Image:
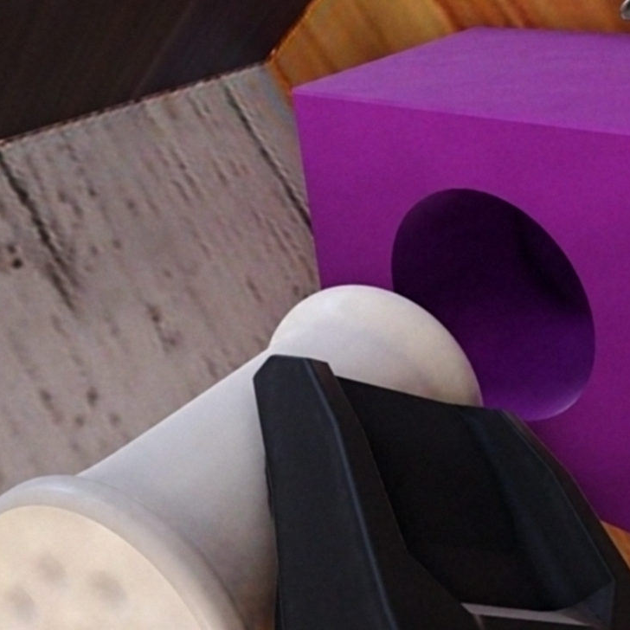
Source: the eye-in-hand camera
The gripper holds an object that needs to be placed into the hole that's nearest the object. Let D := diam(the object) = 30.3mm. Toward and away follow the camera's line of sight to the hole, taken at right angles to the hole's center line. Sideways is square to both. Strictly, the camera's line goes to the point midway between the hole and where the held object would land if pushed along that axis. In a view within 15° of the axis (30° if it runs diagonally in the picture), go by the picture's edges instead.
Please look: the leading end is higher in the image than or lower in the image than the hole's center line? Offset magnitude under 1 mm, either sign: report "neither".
lower
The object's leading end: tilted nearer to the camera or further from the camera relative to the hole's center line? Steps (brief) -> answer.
If it were straight, the object would be seen about 55° from end-on
It's seen about 38° from end-on
Its back end leans 55 - 38 = 17° nearer to the camera, so its leading end points further from the camera
So: further
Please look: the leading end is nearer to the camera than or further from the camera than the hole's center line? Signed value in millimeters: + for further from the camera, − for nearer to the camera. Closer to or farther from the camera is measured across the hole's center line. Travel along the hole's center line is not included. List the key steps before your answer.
Leading end at [376, 395], hole at [484, 307]
Gap along the axis ≈ 15.5 mm
Pushed straight in, it lands at [451, 342]
Its miss has a component of 47.6 px further from the camera
Scale that way ≈ 4.99 px/mm
Offset = 47.6 / 4.99 = 9.5 mm
So: 9.5
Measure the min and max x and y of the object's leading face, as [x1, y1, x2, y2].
[275, 282, 487, 504]
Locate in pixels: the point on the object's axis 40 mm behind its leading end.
[174, 583]
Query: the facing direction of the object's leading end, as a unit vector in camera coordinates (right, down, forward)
[0.44, -0.23, 0.87]
